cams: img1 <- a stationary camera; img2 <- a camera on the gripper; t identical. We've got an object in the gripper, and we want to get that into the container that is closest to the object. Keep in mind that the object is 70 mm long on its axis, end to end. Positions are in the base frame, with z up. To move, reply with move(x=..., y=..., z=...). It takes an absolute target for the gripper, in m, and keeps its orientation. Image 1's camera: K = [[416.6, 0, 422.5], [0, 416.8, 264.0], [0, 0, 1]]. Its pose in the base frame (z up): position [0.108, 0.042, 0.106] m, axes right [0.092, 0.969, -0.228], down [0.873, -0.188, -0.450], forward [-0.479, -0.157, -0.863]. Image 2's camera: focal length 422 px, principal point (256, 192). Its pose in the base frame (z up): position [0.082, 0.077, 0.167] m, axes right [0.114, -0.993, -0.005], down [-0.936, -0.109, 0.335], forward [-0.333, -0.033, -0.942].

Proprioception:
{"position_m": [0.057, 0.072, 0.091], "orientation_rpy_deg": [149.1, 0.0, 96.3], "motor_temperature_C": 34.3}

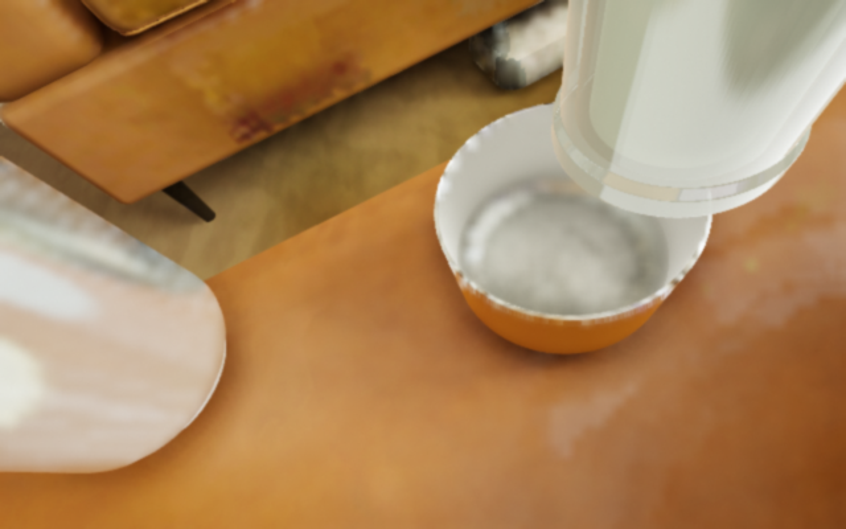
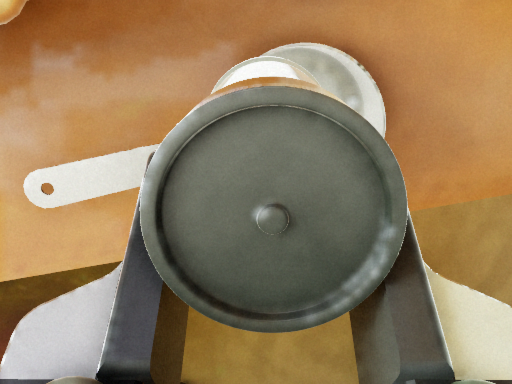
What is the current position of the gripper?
[0.057, 0.072, 0.091]
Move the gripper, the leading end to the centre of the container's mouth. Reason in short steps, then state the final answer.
Now at [0.057, 0.072, 0.091]
Move by [-0.006, -0.013, -0.021]
x: 0.057 - 0.006 = 0.051
y: 0.072 - 0.013 = 0.059
z: 0.091 - 0.021 = 0.070
Final answer: move(x=0.051, y=0.059, z=0.070)
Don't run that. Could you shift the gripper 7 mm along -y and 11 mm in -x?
move(x=0.046, y=0.065, z=0.091)
